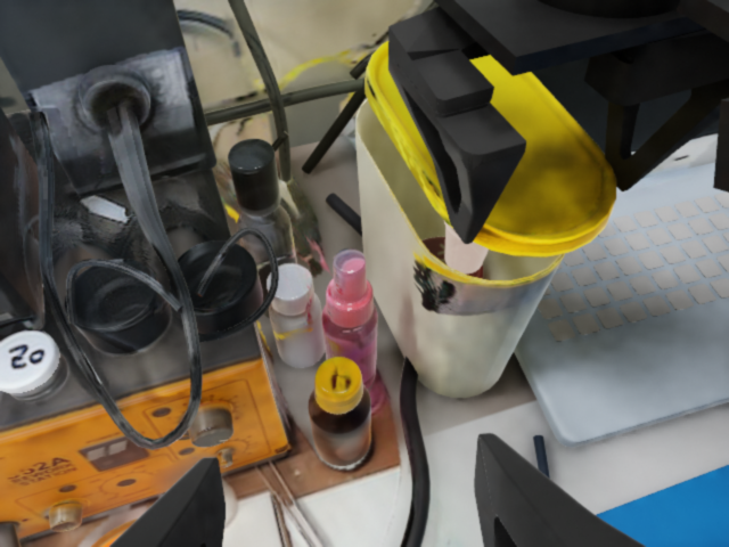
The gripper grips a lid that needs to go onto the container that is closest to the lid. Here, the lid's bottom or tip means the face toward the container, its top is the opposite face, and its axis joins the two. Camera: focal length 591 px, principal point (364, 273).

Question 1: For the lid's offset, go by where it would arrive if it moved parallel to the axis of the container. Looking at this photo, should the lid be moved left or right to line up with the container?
It should be moved left.
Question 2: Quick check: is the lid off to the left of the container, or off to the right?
It's off to the right.
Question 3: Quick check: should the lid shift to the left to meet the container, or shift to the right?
It should shift to the left.
